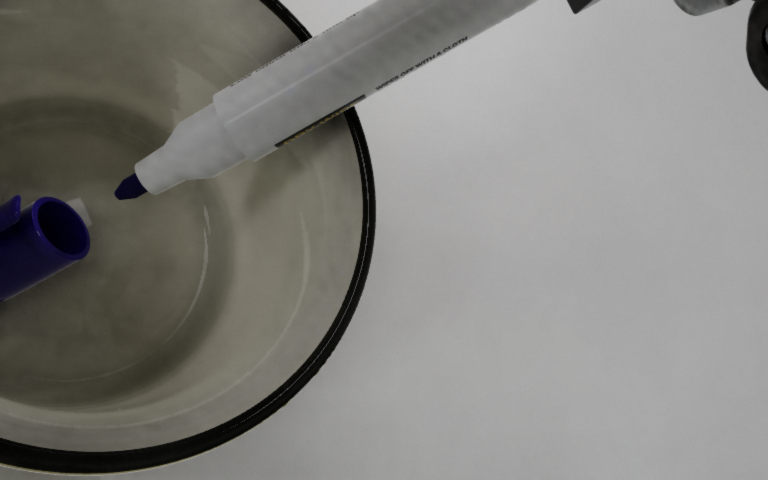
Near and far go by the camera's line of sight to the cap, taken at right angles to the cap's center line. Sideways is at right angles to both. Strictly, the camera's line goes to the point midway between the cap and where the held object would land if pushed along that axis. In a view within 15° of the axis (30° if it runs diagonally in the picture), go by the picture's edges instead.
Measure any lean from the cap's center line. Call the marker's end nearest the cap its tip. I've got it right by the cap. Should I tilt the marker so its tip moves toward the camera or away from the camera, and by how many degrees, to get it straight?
Tip away from the camera, 7°

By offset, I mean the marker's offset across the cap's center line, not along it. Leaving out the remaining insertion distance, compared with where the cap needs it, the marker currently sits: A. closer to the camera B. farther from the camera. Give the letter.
A

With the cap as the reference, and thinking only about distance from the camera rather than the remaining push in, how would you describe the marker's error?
Closer to the camera than the target
